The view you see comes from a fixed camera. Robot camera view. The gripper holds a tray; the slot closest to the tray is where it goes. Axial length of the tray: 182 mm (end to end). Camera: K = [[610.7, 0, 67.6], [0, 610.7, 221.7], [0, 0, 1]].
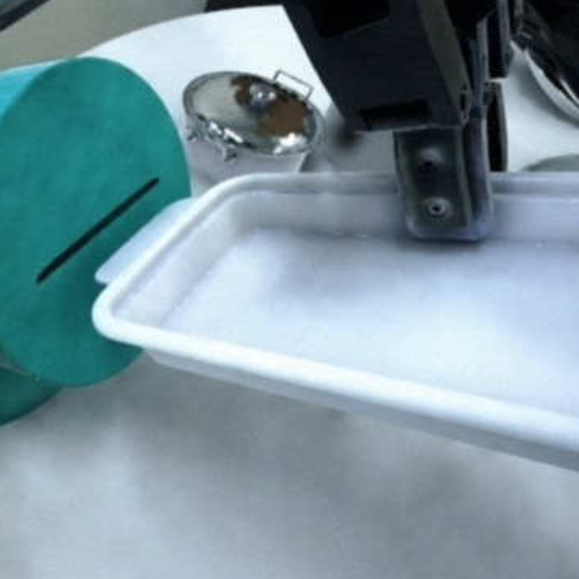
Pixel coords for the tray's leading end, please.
(133, 237)
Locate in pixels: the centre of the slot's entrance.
(103, 223)
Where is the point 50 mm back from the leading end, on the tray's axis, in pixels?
(262, 249)
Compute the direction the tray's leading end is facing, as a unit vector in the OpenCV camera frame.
[-0.72, -0.05, 0.70]
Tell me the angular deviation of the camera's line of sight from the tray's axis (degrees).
52 degrees
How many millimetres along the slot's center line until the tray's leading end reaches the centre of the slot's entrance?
12 mm
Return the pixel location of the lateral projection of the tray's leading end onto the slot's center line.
(129, 226)
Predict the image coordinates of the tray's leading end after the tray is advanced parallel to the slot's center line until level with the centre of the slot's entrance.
(106, 235)
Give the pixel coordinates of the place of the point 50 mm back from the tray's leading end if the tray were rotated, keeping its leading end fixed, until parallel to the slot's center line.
(262, 251)
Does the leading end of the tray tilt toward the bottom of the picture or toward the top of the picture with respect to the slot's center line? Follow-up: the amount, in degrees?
down, 1 degree
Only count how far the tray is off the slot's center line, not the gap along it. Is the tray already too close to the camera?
No
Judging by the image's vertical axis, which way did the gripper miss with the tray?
Down
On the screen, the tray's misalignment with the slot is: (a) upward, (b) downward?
(b) downward
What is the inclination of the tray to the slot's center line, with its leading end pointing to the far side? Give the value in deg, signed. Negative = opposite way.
0
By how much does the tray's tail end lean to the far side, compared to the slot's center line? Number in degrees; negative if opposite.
0
